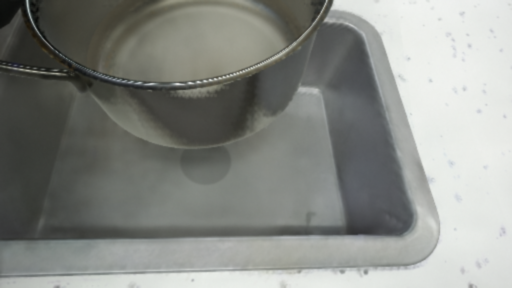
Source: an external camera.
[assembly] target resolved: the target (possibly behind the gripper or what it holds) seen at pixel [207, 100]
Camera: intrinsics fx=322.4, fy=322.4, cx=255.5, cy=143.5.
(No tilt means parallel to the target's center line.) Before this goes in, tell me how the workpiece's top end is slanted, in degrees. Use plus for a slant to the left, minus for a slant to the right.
+8°
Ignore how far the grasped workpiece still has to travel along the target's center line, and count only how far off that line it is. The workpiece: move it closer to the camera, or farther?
Closer
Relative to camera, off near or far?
Far
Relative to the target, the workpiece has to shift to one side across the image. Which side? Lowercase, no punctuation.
right
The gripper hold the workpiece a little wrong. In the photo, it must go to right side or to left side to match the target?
Right side
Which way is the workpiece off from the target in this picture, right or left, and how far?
Left, 3.4 mm
